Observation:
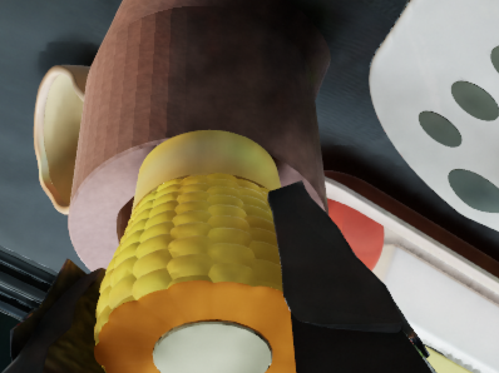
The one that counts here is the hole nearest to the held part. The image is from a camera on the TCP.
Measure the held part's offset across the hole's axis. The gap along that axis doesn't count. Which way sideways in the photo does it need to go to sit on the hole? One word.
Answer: left

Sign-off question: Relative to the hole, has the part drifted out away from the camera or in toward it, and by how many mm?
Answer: In toward the camera, 17 mm

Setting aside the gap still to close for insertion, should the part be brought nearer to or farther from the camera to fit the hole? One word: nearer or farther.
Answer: farther
